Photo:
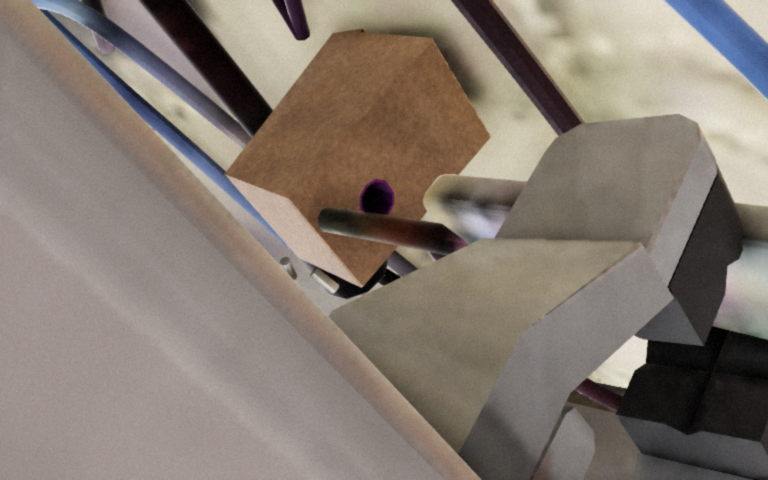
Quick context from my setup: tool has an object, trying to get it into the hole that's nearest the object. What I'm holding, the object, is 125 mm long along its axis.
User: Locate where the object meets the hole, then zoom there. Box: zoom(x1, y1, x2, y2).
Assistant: zoom(170, 50, 440, 320)
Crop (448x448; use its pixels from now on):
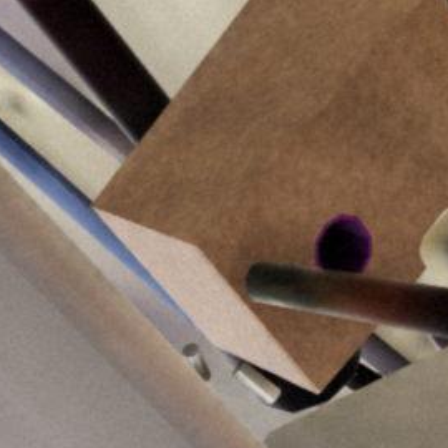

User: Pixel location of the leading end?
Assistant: (261, 280)

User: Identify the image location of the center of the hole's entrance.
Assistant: (344, 249)

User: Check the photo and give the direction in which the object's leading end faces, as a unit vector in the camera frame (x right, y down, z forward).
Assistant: [-0.60, -0.13, 0.79]

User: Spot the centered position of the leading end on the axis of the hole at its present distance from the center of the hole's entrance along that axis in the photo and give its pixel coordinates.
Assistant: (360, 254)

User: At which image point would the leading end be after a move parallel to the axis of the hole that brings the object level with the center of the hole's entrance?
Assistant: (246, 274)

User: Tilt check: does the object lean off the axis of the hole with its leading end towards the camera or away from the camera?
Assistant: away

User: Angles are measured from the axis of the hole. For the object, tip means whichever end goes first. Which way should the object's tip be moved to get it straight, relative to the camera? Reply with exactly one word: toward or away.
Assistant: toward

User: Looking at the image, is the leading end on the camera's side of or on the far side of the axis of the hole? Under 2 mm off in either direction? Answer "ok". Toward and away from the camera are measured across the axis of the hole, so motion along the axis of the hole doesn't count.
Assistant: camera's side

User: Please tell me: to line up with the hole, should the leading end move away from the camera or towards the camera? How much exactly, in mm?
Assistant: away, 12.8 mm

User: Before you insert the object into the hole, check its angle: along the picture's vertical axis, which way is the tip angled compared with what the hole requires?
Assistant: Down

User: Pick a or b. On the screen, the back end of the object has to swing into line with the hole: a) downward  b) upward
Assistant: a
